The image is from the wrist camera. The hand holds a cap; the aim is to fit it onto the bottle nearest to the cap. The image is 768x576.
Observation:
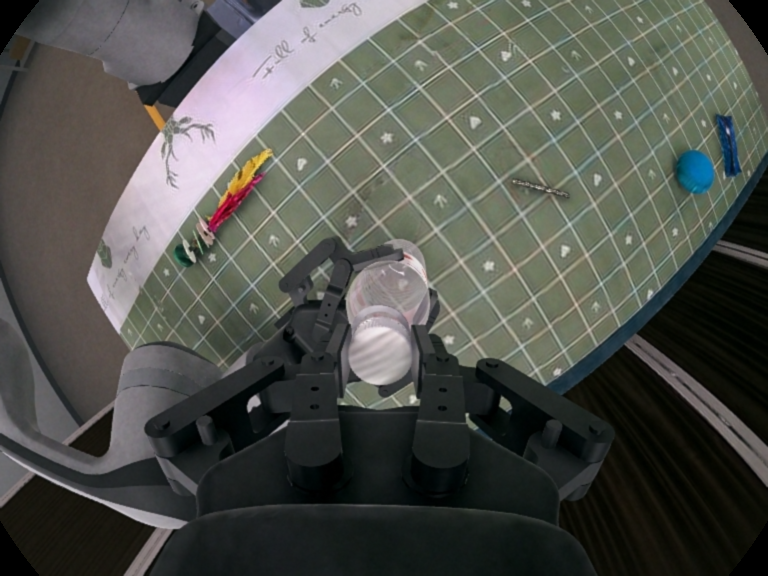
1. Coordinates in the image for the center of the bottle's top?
(380, 333)
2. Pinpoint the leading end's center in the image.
(380, 345)
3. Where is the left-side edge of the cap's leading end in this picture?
(351, 338)
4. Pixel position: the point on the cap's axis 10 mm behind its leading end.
(380, 352)
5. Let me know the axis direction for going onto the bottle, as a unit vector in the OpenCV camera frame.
[0.10, -0.27, 0.96]
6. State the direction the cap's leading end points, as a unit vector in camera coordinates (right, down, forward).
[0.01, -0.19, 0.98]
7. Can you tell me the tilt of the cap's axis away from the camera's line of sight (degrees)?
21.4
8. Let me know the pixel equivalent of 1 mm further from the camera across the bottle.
1.6
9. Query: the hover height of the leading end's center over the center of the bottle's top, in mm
14.9
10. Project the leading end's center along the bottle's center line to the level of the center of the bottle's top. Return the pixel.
(383, 333)
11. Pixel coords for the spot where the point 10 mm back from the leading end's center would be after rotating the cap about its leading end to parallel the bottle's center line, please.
(378, 354)
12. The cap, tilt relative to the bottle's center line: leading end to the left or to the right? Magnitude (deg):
4.0 deg left
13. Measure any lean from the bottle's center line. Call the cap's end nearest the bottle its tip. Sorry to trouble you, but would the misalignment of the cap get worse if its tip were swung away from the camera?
Yes
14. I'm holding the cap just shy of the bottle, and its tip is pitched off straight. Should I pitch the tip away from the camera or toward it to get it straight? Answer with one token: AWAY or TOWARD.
TOWARD
